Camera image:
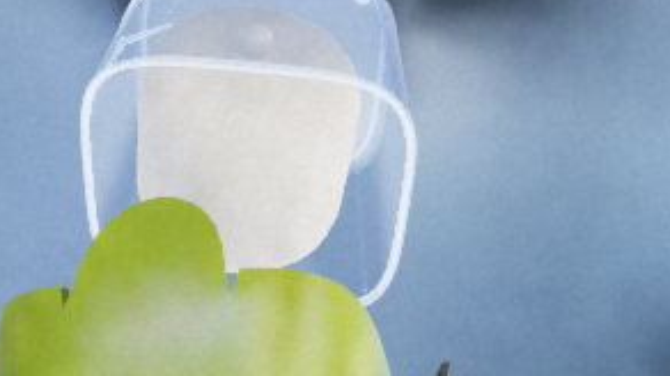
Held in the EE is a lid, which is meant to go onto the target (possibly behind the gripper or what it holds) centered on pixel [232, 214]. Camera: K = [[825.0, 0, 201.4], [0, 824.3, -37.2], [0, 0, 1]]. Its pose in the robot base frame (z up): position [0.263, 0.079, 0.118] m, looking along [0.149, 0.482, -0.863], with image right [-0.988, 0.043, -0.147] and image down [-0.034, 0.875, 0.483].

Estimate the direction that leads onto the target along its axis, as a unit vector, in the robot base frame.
[0.00, 0.00, -1.00]
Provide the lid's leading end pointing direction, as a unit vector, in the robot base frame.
[0.06, -0.15, -0.99]
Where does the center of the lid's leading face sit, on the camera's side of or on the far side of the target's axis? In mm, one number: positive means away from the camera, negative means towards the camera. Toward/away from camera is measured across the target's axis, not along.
+2.4
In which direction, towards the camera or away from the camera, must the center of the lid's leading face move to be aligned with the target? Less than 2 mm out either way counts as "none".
Towards
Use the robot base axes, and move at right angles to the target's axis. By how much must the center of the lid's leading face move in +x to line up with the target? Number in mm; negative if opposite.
-0.9
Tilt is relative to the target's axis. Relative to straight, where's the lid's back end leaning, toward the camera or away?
It's leaning away from the camera.
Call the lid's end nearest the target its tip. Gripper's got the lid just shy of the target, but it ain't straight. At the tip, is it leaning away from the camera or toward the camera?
Toward
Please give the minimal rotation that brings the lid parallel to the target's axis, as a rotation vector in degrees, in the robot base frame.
[9, 4, 0]
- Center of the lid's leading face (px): (213, 307)
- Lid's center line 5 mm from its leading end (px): (211, 346)
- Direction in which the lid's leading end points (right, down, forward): [0.08, -0.61, 0.79]
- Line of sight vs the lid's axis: 60 degrees
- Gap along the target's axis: 13.6 mm
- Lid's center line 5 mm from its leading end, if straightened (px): (208, 342)
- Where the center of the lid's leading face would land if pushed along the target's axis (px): (226, 225)
